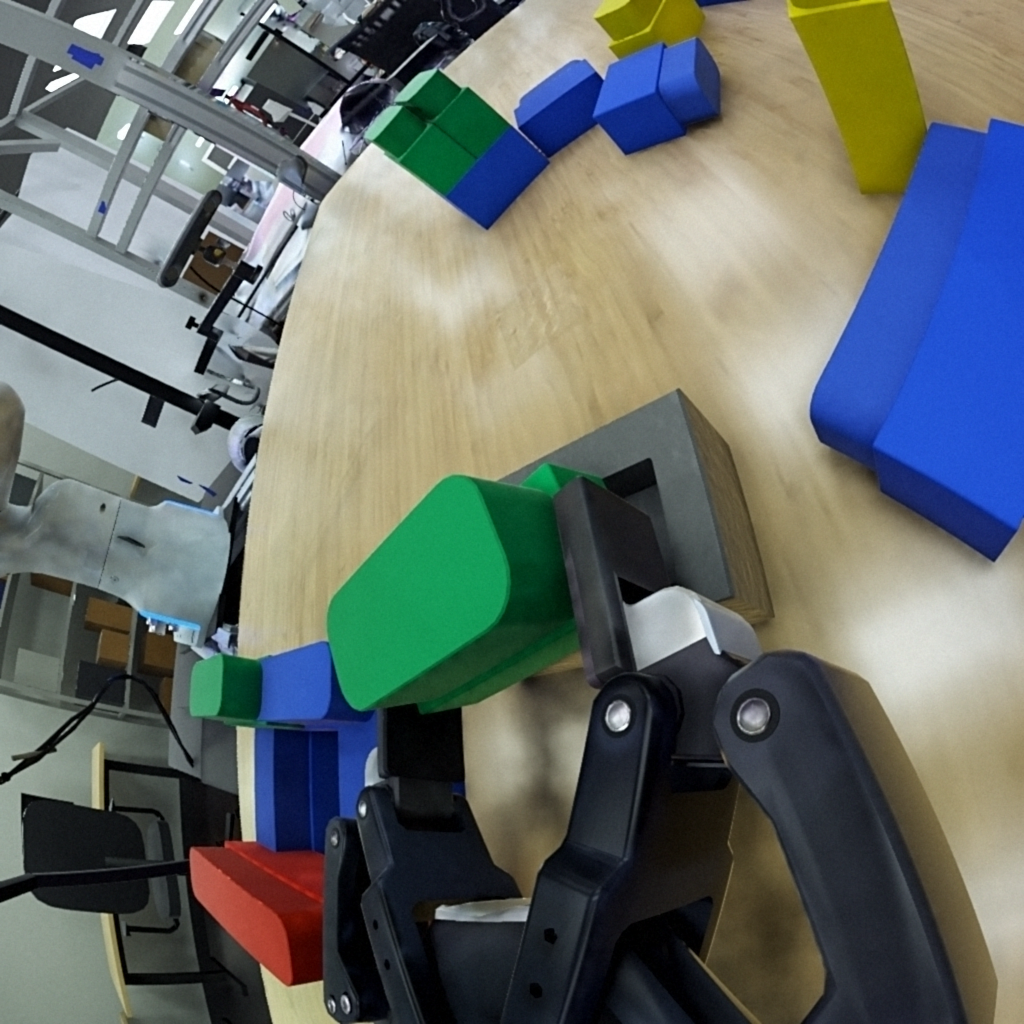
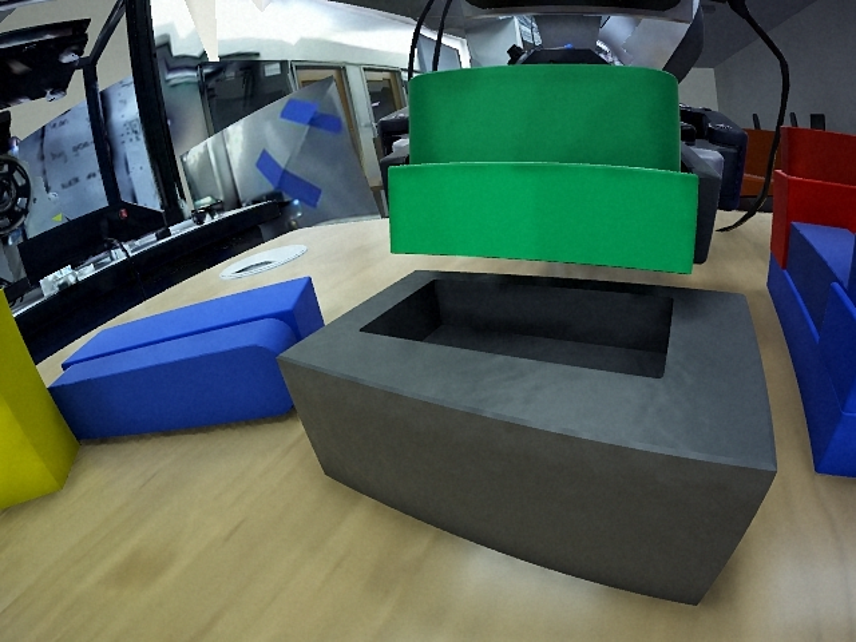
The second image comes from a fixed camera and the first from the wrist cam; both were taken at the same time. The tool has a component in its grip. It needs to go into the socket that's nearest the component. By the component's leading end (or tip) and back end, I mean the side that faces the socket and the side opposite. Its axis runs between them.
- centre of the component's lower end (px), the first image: [531, 603]
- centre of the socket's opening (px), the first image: [556, 556]
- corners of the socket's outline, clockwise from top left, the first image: [469, 538], [651, 456], [677, 581], [473, 640]
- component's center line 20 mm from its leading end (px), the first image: [470, 606]
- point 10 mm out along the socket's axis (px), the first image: [532, 547]
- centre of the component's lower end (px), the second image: [542, 250]
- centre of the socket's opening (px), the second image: [517, 314]
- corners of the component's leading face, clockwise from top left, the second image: [388, 253], [438, 238], [664, 253], [692, 275]
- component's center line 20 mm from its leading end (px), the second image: [544, 164]
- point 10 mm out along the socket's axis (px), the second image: [513, 270]
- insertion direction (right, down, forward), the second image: [0.17, 0.89, 0.41]
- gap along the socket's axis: 1.0 cm
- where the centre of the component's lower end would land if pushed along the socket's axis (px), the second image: [545, 290]
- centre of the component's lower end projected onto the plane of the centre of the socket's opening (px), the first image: [556, 609]
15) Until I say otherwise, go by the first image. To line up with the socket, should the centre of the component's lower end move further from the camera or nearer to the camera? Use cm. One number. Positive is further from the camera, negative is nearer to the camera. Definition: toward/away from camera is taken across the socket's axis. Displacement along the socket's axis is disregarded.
0.5
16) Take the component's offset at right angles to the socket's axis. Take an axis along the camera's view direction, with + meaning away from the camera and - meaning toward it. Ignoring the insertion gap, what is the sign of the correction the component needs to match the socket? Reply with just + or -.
+
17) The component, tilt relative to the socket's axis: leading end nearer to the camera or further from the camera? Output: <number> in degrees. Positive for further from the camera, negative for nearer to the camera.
2
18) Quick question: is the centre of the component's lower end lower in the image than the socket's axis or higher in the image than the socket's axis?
lower
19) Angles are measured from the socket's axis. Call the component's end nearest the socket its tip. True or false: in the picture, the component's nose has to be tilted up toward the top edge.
False
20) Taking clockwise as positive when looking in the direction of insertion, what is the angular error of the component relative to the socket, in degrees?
-13°
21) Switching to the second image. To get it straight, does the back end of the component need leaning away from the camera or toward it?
Toward the camera
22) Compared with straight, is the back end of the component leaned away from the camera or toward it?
Away from the camera
